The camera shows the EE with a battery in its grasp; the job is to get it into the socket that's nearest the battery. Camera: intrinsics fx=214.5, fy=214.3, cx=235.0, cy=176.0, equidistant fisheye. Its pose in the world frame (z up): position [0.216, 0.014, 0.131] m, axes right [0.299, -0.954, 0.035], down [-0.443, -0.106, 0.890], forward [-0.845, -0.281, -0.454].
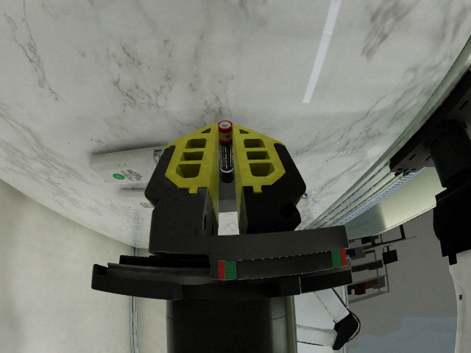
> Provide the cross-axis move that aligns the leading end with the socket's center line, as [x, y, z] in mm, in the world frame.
[-0.1, 0.4, -1.9]
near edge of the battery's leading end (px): (227, 173)
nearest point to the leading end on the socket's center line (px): (226, 166)
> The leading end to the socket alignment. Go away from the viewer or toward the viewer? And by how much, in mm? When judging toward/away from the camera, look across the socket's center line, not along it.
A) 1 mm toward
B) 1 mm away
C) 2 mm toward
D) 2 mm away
D
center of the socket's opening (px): (227, 177)
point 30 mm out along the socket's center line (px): (225, 158)
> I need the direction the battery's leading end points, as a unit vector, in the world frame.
[-0.94, -0.29, 0.18]
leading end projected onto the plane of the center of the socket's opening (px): (227, 179)
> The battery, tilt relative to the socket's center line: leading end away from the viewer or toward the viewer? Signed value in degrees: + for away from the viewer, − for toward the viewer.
-10
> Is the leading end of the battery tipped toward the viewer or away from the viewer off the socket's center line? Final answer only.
toward
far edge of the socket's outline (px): (226, 170)
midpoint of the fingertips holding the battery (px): (225, 126)
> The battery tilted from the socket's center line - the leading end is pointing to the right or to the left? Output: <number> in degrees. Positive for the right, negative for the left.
-1
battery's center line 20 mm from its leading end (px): (226, 150)
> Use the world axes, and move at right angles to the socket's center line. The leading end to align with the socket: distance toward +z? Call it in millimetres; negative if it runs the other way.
-2
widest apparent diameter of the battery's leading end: 13 px
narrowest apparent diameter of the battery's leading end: 10 px
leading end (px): (227, 168)
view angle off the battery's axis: 39°
